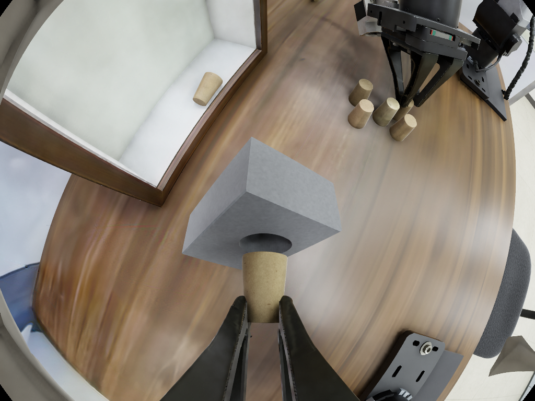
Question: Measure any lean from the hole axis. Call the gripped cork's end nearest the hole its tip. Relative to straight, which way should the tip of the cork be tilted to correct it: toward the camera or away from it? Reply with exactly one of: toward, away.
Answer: away

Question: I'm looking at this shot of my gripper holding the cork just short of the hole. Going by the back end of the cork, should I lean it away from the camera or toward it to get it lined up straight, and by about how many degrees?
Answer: Toward the camera, 6.1°

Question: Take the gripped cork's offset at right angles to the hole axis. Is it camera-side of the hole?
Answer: Yes.

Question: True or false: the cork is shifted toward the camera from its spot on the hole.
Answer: True
